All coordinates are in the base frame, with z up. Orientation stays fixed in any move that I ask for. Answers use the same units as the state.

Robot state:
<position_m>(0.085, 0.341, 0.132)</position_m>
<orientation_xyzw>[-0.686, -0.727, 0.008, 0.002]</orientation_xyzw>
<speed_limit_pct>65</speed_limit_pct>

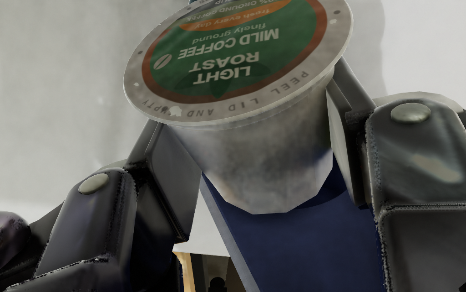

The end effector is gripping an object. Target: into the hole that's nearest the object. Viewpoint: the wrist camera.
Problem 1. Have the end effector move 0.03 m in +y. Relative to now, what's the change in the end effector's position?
(0.000, 0.030, 0.000)
